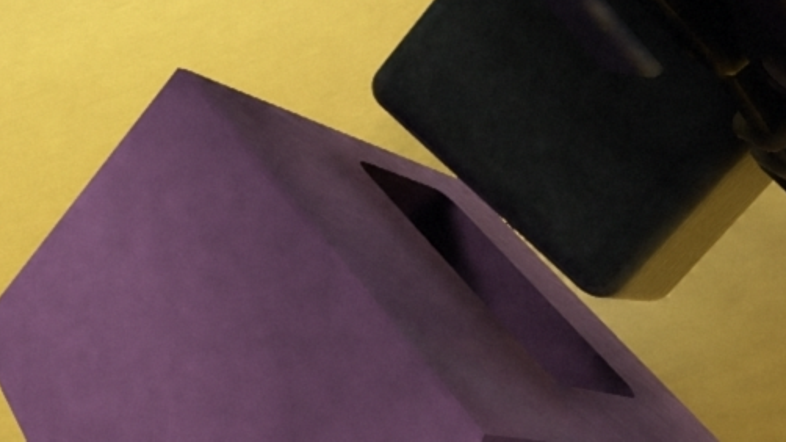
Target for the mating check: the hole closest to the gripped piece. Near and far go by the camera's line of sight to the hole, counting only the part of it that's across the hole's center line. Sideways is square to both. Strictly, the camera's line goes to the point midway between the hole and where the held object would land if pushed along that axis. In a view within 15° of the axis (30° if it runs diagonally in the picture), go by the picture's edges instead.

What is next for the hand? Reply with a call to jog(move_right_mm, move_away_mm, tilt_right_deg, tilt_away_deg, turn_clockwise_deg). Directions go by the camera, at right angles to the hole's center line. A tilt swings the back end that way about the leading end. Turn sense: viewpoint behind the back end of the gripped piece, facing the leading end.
jog(6.9, 12.9, 1, 0, 8)

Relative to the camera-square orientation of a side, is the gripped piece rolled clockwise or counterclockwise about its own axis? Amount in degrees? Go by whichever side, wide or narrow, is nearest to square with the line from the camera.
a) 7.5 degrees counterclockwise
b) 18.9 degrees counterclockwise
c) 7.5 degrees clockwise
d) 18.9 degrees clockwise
d
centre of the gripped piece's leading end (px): x=501, y=198
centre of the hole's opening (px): x=492, y=274
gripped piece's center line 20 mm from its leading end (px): x=582, y=102
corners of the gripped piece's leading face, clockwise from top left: x=359, y=91, x=435, y=116, x=647, y=309, x=587, y=305
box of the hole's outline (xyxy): [351, 156, 643, 400]
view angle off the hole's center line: 77.0 degrees
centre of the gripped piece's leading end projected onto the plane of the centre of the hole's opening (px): x=447, y=258
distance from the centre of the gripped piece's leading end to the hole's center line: 15 mm
